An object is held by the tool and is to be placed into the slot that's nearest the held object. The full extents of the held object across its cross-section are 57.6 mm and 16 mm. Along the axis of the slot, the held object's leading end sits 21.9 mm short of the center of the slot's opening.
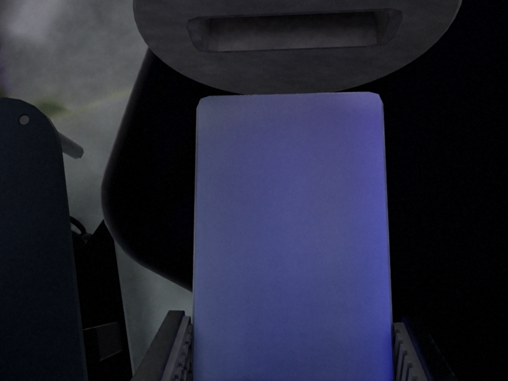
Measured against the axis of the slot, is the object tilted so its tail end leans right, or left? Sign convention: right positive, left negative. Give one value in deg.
0

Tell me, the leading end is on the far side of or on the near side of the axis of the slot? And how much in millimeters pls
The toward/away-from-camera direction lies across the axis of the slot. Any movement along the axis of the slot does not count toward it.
2.3 mm to the far side

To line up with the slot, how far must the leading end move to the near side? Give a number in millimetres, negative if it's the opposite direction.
2.3

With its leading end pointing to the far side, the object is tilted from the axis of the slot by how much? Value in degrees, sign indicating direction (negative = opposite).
-5

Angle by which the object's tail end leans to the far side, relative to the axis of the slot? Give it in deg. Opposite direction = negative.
5

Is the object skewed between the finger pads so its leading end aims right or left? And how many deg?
1 degree left

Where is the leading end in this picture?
(287, 98)

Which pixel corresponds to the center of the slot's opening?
(291, 32)

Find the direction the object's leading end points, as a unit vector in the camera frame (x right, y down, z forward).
[0.00, -0.99, 0.13]

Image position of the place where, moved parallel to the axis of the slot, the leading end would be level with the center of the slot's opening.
(286, 37)

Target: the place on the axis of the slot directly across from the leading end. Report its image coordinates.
(293, 94)

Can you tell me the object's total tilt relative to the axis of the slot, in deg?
5
